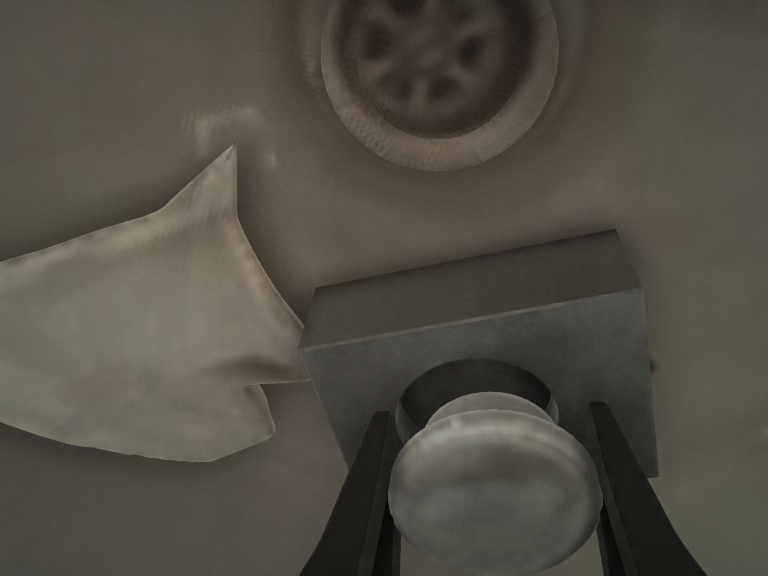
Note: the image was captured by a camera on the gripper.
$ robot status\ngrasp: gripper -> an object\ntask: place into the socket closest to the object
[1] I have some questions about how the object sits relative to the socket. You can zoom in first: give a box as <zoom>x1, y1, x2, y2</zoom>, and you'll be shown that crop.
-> <zoom>300, 240, 600, 540</zoom>
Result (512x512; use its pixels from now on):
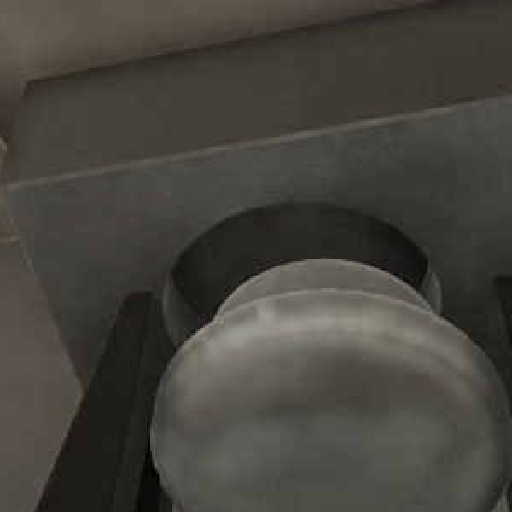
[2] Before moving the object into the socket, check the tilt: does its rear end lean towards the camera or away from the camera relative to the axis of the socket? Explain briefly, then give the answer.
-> Leading end at (324, 353)
10 mm back along its center line: (327, 410)
If it were straight, that would be at (329, 414)
The difference has a component of 4.0 px towards the camera
At about 5.76 px/mm, that's 4.0 / 5.76 = 0.7 mm
Its rear end leans asin(0.7 / 10) = 4° that way, so its leading end points away from the camera
=> Towards
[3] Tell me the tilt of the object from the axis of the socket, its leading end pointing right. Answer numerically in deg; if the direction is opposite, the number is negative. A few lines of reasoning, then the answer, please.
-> Leading end at (324, 353)
10 mm back along its center line: (327, 410)
If it were straight, that would be at (329, 414)
The difference has a component of 1.5 px left
At about 8.41 px/mm, that's 1.5 / 8.41 = 0.2 mm
Its rear end leans asin(0.2 / 10) = 1° that way, so its leading end points right
=> 1
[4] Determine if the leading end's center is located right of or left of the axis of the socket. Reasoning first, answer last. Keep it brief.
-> Leading end at (324, 353), socket at (300, 310)
Gap along the axis ≈ 9.7 mm
Pushed straight in, it lands at (320, 301)
Its miss has a component of 20.8 px right
Scale that way ≈ 7.46 px/mm
Offset = 20.8 / 7.46 = 2.8 mm
=> Right
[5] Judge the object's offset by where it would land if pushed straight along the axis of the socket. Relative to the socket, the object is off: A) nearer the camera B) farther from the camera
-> A
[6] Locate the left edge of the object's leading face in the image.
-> (205, 356)
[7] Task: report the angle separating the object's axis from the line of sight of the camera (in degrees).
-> 42 degrees
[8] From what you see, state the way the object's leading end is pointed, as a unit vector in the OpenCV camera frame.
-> [0.10, -0.48, 0.87]
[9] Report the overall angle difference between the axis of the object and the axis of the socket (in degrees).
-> 4 degrees
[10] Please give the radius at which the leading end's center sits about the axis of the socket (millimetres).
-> 3.2 mm
